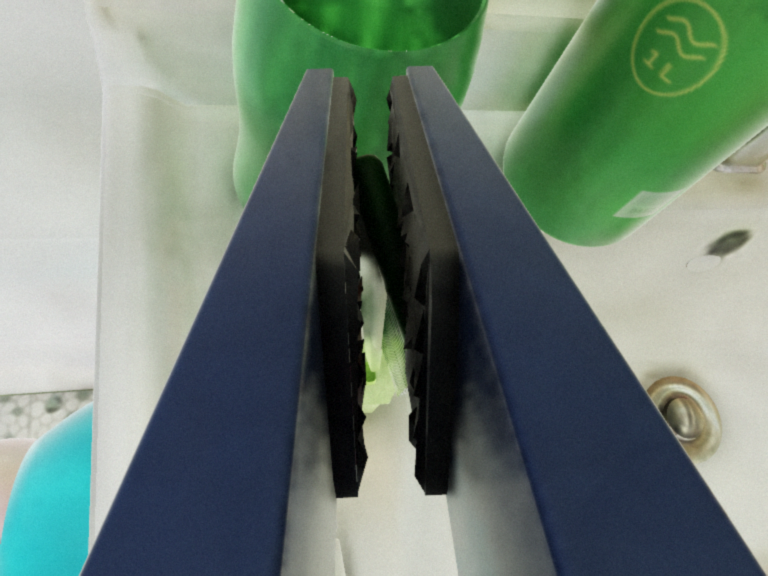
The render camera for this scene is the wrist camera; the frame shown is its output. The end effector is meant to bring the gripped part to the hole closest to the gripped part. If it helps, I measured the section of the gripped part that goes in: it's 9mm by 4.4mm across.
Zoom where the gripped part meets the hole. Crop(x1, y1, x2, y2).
crop(330, 300, 430, 400)
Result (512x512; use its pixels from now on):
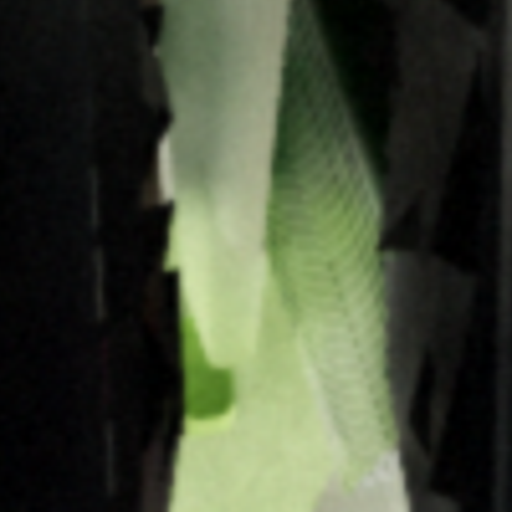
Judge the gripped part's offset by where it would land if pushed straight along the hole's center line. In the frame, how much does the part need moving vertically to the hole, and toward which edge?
5 mm, toward the bottom edge
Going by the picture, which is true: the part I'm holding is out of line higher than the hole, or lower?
higher
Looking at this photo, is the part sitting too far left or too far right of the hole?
It's sitting too far right.
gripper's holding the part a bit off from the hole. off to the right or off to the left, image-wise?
to the right
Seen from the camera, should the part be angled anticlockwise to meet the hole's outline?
No
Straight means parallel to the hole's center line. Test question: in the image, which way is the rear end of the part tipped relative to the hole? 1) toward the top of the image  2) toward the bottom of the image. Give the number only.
1
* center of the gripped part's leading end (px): [220, 316]
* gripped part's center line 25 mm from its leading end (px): [219, 285]
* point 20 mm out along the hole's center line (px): [196, 397]
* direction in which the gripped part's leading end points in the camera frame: [-0.02, 0.21, 0.98]
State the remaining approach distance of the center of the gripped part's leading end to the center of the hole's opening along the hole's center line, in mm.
Hard to tell from nearly end-on: roughly 0 to 23 mm. A look from the side would help.
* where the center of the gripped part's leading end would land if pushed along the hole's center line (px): [220, 315]
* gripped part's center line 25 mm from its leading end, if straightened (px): [217, 338]
